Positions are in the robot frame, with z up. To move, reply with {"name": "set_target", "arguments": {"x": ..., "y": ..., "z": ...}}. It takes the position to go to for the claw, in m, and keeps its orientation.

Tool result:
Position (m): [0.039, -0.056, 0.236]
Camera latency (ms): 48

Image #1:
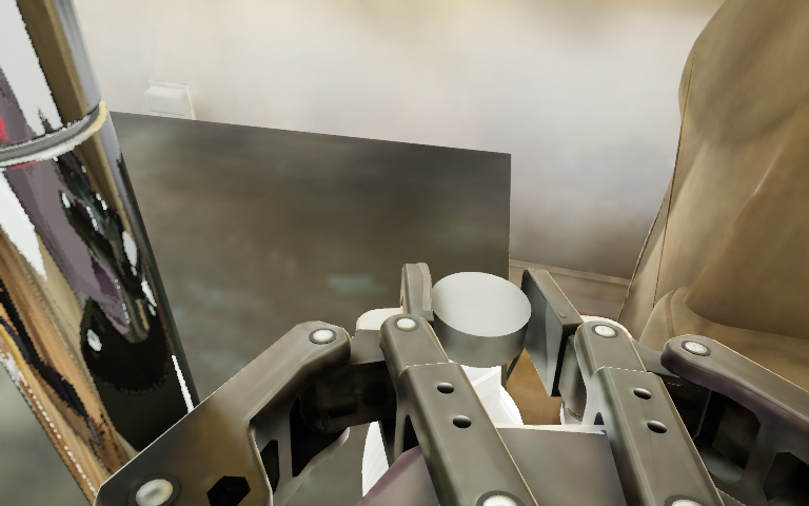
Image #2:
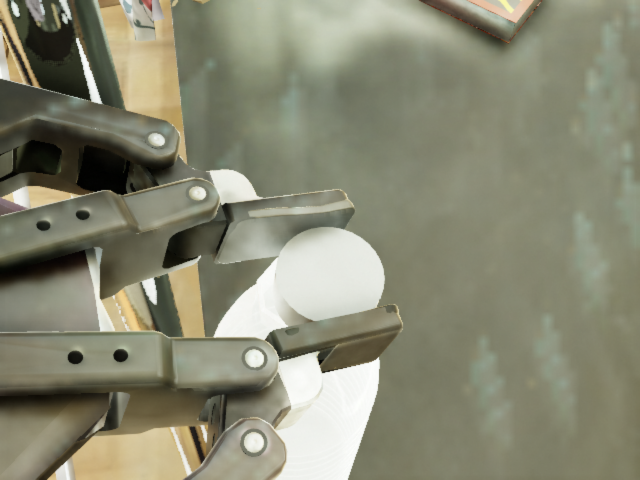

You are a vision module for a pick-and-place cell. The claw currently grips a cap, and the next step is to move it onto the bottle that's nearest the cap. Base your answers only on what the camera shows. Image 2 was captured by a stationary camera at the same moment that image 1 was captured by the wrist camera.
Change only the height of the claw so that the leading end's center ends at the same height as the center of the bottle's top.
{"name": "set_target", "arguments": {"x": 0.039, "y": -0.056, "z": 0.234}}
